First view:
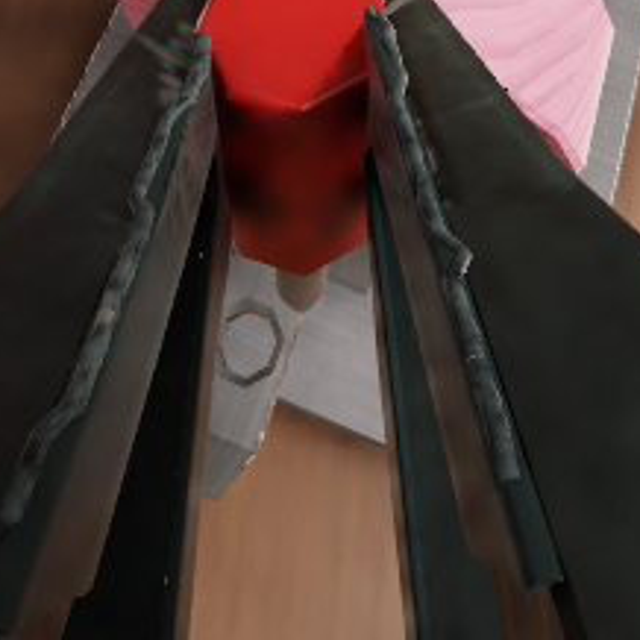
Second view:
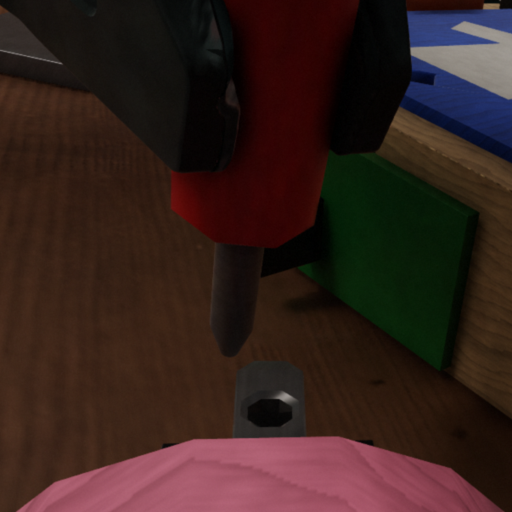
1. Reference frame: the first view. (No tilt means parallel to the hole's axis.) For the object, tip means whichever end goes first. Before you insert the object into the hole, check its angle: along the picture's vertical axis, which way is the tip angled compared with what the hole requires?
Down

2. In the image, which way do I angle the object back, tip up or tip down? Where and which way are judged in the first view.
Tip up

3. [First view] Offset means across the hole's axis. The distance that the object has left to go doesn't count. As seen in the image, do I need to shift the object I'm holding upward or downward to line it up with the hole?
downward

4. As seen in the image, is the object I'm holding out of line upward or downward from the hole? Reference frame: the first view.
upward

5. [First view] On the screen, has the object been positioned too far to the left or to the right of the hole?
It has been positioned too far to the right.

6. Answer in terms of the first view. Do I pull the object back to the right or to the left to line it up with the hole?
left
